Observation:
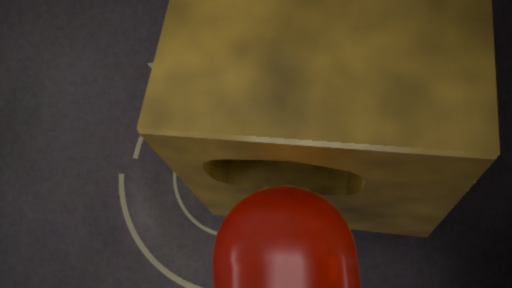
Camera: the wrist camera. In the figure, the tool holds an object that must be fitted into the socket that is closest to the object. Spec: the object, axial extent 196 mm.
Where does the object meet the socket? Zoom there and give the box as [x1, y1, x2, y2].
[140, 18, 410, 288]
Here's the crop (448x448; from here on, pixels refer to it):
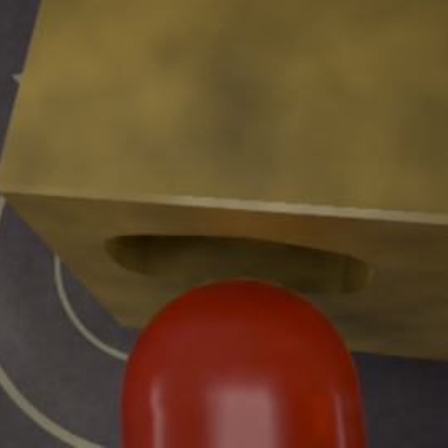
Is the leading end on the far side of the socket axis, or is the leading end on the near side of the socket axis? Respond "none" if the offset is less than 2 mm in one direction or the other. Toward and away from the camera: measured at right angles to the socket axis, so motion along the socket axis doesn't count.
none
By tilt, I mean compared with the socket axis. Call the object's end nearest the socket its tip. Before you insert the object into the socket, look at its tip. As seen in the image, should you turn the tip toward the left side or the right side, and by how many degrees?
The right side, 11.6 degrees
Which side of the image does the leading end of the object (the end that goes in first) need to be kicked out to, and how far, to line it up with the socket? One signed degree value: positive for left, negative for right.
-11.6°
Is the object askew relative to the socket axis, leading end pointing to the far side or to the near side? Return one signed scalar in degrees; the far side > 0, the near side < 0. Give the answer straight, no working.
-1.6
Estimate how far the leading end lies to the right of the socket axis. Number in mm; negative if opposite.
0
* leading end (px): (229, 282)
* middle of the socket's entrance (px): (235, 265)
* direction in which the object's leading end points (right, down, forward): [-0.06, -0.94, 0.35]
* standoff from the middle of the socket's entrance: 1 mm
